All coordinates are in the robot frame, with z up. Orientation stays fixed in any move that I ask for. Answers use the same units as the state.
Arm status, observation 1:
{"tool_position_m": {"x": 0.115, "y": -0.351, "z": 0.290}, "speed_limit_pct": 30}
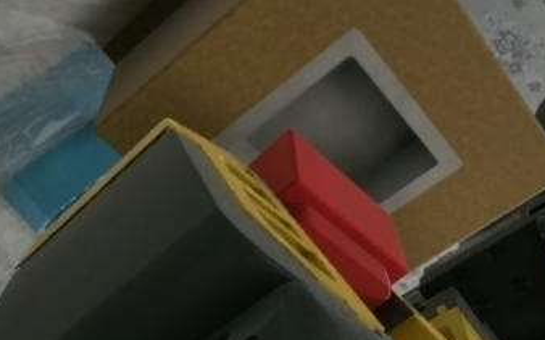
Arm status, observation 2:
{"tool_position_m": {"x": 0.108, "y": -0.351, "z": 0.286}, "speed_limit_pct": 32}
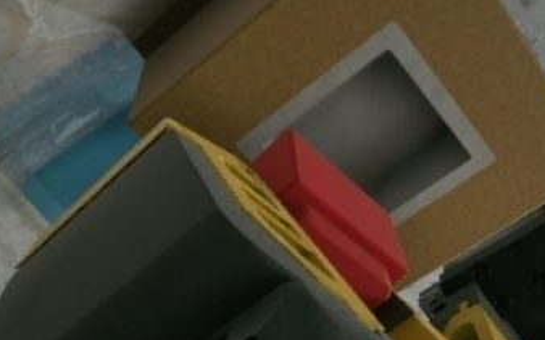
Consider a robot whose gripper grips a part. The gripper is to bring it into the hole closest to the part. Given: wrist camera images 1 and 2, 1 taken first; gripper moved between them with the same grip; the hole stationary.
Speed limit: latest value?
32%
